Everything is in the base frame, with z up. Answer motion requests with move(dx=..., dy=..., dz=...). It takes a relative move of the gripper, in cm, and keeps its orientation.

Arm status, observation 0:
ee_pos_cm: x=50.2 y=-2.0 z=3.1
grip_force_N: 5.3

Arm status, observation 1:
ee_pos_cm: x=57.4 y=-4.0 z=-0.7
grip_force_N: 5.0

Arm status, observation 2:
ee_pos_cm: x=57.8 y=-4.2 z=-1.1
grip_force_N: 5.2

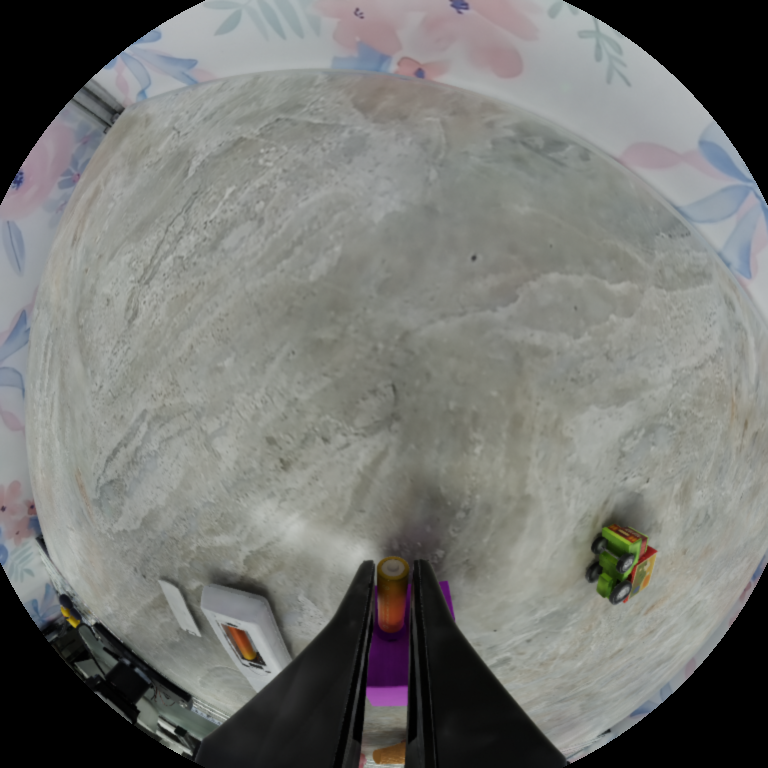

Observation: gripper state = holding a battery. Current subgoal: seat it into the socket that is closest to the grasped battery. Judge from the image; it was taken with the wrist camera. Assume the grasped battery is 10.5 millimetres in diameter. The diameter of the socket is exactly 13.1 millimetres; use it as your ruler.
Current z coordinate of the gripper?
-1.1 cm

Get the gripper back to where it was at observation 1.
move(dx=-0.4, dy=0.2, dz=0.4)
